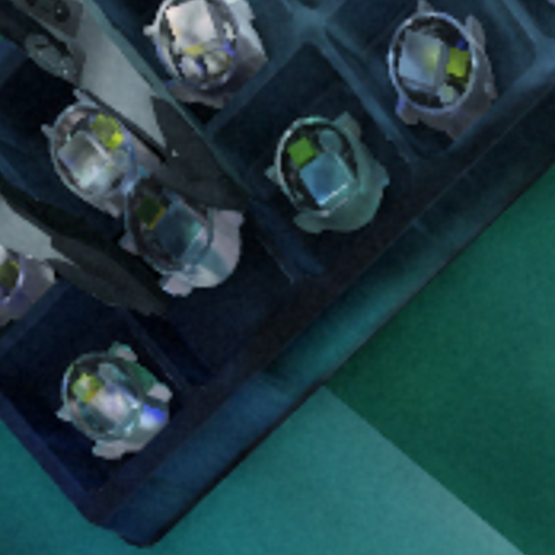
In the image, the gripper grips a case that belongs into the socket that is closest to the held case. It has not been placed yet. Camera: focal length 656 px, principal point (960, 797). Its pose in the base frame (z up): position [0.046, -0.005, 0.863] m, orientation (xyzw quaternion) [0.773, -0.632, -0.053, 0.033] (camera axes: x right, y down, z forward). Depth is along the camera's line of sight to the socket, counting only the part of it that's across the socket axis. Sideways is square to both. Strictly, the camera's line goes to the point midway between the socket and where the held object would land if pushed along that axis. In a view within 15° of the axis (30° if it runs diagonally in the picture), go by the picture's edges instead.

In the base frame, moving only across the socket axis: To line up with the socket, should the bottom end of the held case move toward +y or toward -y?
+y
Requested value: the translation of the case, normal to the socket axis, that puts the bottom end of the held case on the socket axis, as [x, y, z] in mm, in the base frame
[-11.1, 10.3, 0.0]
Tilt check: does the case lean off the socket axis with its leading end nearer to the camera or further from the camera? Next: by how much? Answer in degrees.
0°
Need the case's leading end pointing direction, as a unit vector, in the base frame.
[0.00, -0.01, -1.00]
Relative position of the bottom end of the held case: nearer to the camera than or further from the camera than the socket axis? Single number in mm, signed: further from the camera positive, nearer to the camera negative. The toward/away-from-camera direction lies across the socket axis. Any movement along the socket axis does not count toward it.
-6.2
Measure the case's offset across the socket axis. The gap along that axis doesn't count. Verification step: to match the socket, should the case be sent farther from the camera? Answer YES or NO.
YES
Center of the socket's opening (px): (195, 277)
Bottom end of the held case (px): (199, 239)
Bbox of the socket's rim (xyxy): [90, 156, 300, 392]
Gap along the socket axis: 7.2 mm
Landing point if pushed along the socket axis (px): (221, 252)
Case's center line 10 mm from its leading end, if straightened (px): (168, 220)
